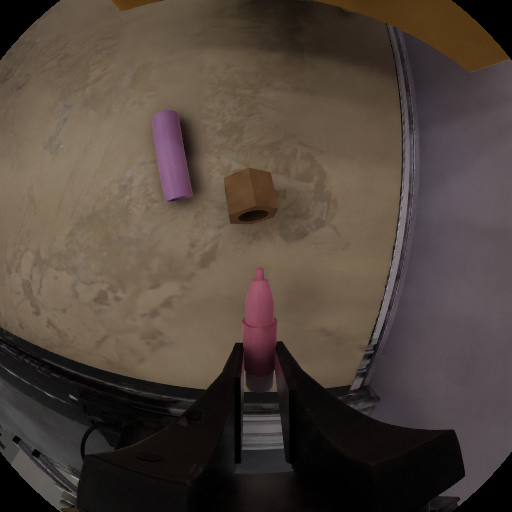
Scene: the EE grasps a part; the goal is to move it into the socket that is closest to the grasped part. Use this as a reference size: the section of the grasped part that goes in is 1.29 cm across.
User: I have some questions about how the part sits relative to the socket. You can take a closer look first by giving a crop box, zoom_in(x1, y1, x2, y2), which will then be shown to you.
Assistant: zoom_in(160, 150, 340, 330)
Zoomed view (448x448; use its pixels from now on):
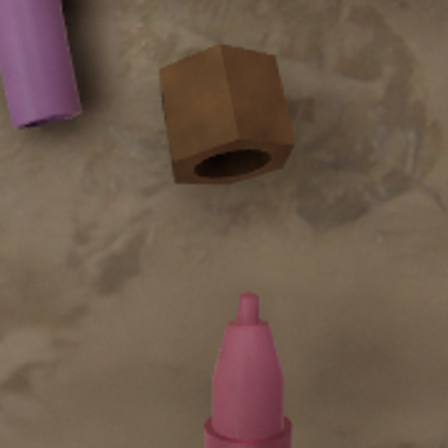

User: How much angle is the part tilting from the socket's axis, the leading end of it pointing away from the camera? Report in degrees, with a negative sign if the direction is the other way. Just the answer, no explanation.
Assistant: -15
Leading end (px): (248, 291)
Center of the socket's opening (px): (232, 164)
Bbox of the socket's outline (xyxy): [193, 149, 270, 178]
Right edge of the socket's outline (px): (271, 157)
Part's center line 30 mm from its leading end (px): (248, 421)
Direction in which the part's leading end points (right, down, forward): [0.00, -0.99, -0.12]
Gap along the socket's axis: 27.8 mm
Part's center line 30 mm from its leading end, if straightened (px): (273, 428)
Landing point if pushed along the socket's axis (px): (225, 169)
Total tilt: 18°
